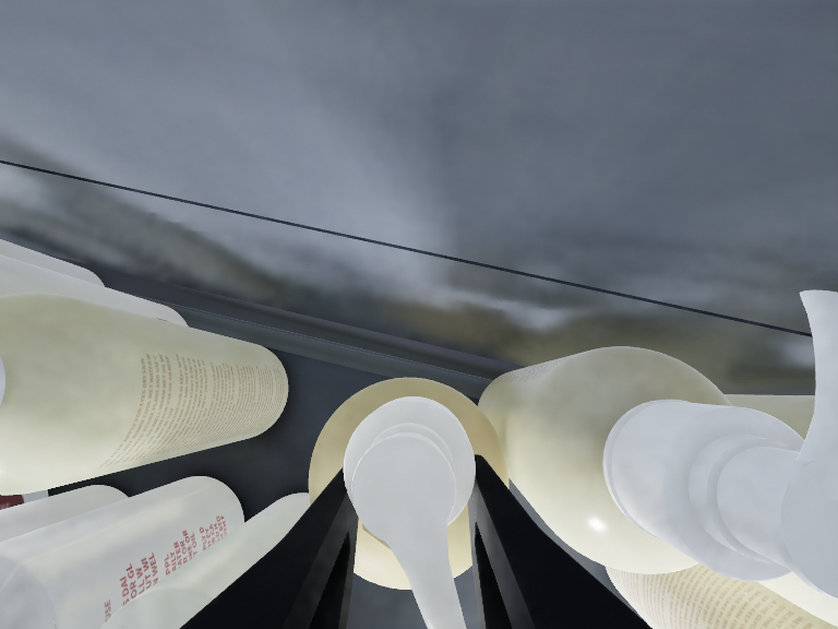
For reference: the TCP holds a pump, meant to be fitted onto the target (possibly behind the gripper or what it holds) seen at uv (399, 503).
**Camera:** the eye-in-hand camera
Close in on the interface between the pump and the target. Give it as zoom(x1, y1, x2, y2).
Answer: zoom(230, 290, 540, 600)
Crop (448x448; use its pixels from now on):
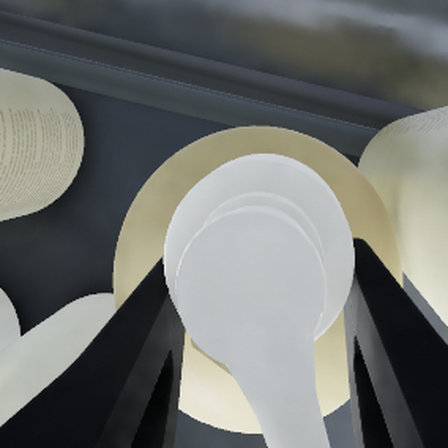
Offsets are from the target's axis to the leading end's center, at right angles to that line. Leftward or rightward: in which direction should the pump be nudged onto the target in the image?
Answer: Leftward
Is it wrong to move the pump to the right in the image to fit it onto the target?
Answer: Yes
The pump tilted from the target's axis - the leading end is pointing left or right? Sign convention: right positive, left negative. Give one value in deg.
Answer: -1
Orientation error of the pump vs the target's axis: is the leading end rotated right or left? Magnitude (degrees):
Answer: 1° left
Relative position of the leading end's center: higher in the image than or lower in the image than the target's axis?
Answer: Higher
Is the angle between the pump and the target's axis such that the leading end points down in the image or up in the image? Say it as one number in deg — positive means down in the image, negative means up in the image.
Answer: -1
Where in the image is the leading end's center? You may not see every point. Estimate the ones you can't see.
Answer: (264, 236)
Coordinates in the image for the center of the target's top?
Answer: (244, 309)
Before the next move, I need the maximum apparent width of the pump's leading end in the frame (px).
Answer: 170
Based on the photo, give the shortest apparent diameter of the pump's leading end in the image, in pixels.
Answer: 162
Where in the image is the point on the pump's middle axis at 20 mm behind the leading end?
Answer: (258, 257)
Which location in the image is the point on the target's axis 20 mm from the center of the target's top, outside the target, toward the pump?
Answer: (232, 340)
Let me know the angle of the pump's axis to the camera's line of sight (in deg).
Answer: 9
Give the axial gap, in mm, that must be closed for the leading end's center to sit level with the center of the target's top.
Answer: Can't tell exactly when looking along the axis: roughly 0 to 13 mm. A look from the side would help.
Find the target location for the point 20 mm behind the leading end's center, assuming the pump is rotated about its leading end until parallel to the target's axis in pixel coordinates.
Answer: (256, 255)
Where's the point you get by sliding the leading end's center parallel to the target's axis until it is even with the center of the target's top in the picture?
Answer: (267, 229)
